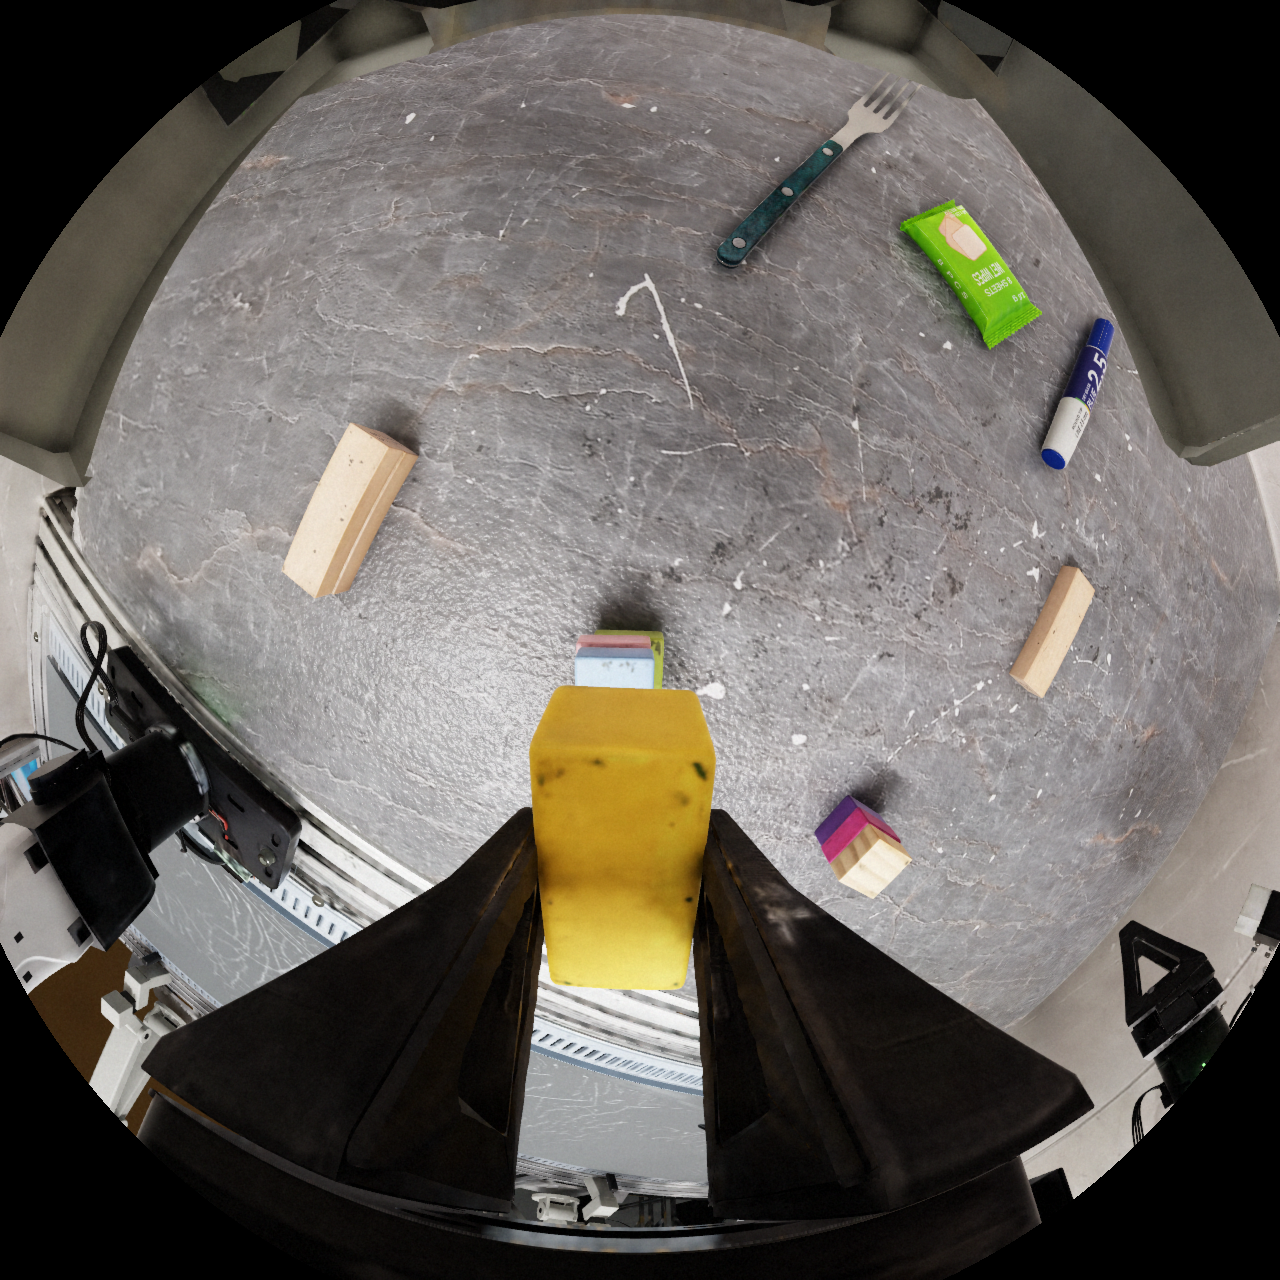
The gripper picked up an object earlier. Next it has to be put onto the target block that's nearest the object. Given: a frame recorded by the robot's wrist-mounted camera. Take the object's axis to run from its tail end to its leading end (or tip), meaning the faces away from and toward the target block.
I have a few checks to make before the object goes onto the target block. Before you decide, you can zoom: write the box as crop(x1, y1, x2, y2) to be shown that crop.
crop(330, 360, 950, 980)
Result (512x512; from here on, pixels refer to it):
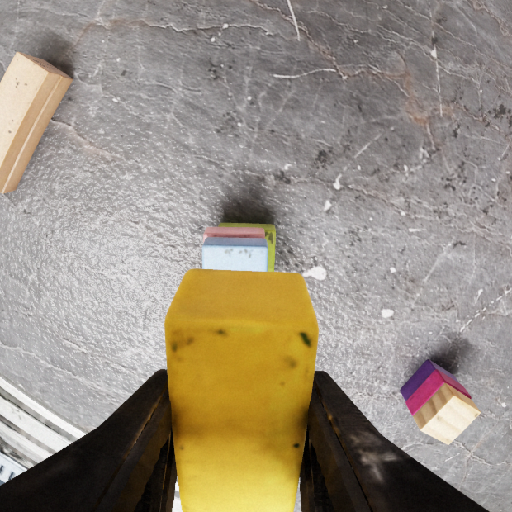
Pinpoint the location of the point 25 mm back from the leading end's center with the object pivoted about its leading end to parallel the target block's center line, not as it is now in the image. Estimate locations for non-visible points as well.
(239, 431)
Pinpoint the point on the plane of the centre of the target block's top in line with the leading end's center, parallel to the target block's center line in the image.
(245, 276)
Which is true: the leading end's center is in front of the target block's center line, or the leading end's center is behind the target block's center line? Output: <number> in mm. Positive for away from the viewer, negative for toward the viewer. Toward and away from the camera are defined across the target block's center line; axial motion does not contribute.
-16.5
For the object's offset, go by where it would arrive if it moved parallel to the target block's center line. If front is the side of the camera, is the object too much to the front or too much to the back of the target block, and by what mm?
Too much to the front, 16.5 mm.
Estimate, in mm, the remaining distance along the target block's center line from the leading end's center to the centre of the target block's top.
74.0 mm
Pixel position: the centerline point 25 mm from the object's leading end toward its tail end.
(239, 431)
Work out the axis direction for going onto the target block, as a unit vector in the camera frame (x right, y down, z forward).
[-0.01, -0.23, 0.97]
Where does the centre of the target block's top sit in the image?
(234, 310)
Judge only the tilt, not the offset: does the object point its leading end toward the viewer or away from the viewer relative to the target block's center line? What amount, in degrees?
0 deg
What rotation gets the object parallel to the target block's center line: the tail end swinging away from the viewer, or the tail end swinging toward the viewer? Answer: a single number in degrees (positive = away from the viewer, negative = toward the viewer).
0
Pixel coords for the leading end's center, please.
(241, 370)
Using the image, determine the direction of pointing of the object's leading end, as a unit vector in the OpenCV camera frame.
[-0.01, -0.23, 0.97]
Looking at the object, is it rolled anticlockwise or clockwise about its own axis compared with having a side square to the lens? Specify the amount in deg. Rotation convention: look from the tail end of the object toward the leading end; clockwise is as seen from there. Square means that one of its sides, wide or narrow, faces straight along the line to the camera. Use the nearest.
Anticlockwise, 1 deg
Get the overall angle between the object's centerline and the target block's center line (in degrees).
0 deg
